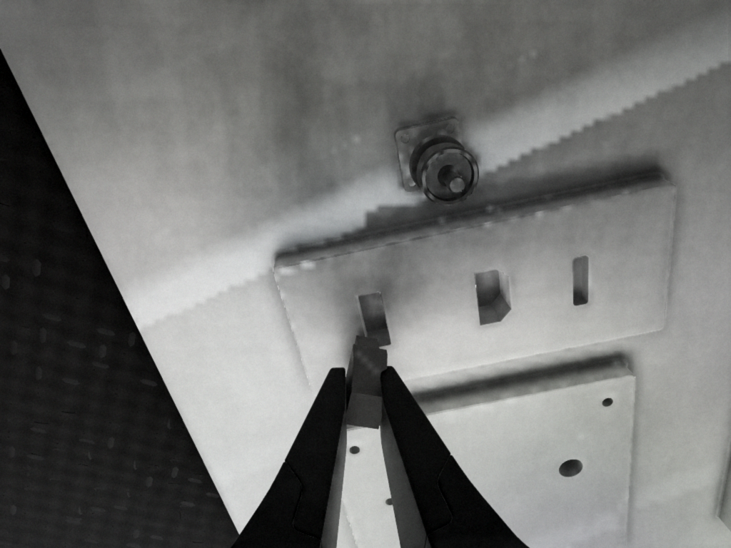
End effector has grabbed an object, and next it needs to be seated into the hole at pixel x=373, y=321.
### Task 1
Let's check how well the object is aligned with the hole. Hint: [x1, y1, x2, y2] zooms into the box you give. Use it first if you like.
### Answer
[240, 270, 470, 500]
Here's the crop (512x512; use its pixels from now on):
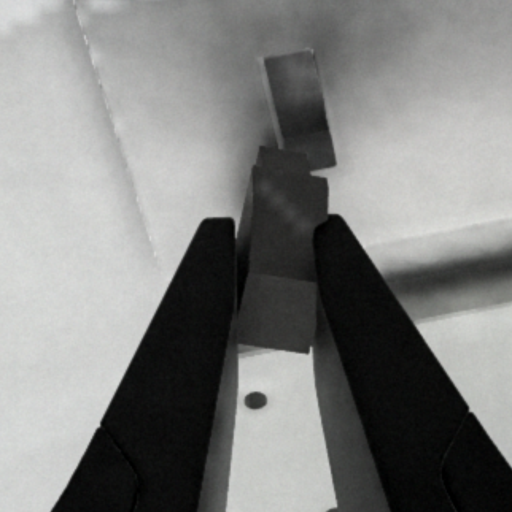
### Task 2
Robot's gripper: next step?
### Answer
Tilt the object's tail end 8° away from the camera, pivoting on its leading end. Turn it 24° counterclockwise, as seen from its tail end. Shift the object 5.1 mm right and 12.4 mm toward the camera. Then push it straight in.
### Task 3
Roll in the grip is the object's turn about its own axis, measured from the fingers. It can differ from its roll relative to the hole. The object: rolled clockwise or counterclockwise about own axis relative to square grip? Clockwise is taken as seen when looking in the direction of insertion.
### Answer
Clockwise
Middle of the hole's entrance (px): (298, 113)
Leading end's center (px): (269, 208)
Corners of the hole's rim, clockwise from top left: (256, 58), (311, 47), (337, 166), (285, 176)
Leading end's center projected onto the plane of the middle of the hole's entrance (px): (268, 191)
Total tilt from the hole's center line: 8°
